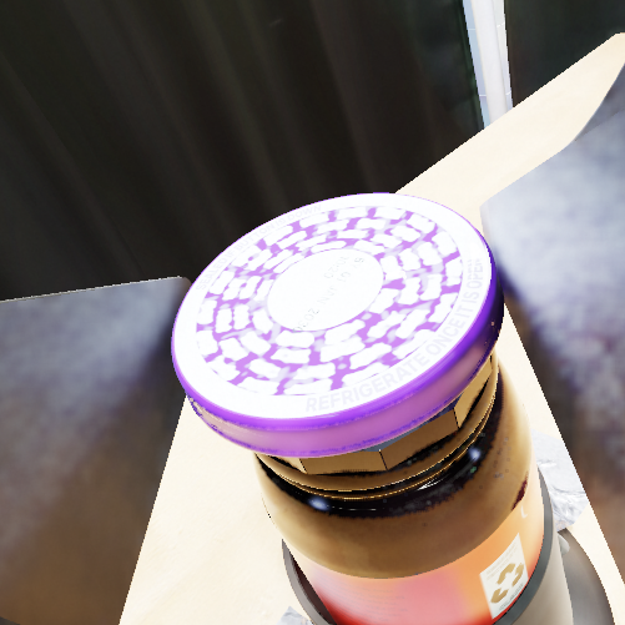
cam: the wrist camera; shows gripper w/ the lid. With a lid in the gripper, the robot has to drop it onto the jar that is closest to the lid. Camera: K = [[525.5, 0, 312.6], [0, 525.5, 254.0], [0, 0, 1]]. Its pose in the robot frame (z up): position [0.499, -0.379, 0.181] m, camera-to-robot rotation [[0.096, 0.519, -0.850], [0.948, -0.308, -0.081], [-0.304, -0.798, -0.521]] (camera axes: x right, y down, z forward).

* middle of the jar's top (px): [351, 339]
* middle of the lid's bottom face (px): [333, 312]
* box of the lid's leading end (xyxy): [183, 217, 504, 460]
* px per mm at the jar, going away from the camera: 3.0

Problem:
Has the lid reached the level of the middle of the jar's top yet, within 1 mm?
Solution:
no
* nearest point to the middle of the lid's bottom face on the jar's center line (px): [334, 295]
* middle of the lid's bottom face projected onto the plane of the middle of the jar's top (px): [351, 357]

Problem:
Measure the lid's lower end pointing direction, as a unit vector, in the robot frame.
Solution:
[-0.05, 0.00, -1.00]

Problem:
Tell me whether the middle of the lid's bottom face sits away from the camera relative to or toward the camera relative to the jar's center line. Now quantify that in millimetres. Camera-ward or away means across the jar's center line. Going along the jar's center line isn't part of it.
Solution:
toward, 5 mm

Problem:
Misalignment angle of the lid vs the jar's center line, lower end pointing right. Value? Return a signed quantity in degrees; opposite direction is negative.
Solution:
0

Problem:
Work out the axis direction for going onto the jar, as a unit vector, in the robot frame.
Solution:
[0.00, 0.00, -1.00]

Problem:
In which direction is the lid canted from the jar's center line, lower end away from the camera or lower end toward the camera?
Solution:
away

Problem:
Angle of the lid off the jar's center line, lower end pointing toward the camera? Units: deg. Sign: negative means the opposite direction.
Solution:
-3

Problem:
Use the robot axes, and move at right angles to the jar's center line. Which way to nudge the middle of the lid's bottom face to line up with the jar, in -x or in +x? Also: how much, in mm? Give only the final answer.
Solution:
-x, 5 mm

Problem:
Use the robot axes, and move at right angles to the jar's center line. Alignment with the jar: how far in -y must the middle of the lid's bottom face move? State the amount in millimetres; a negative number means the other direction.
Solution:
-1

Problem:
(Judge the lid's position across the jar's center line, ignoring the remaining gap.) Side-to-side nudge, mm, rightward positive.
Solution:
1 mm

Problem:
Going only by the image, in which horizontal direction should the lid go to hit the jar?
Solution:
Rightward
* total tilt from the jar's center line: 3°
